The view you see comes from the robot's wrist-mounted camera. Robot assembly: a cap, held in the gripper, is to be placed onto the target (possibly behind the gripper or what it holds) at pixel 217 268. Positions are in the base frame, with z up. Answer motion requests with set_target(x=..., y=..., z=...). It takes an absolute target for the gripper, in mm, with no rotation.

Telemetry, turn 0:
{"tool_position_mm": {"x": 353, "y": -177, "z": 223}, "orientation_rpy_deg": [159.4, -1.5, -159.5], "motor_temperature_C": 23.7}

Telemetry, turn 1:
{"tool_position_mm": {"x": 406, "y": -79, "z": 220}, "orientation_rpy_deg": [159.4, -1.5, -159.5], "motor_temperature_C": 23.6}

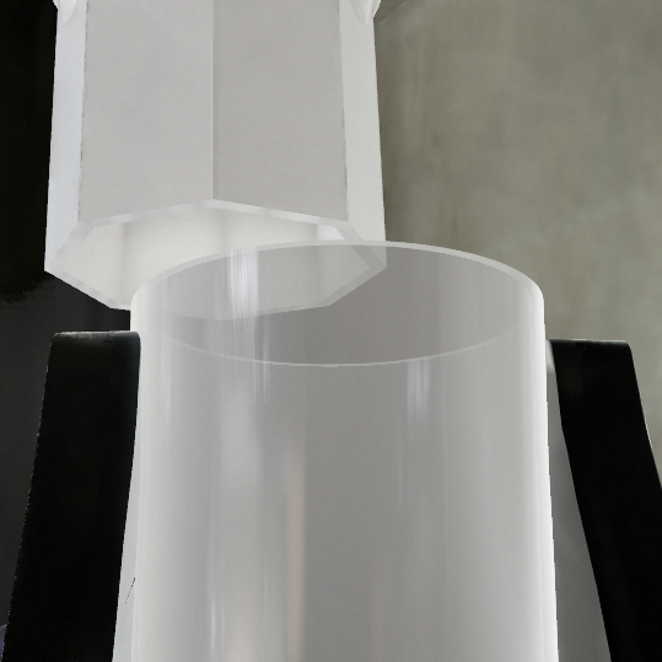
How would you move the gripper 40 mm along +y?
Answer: set_target(x=406, y=-39, z=220)

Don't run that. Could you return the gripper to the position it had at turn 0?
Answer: set_target(x=353, y=-177, z=223)

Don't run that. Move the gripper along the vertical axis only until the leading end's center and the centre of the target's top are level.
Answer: set_target(x=406, y=-79, z=215)

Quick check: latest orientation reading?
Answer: [159.4, -1.5, -159.5]
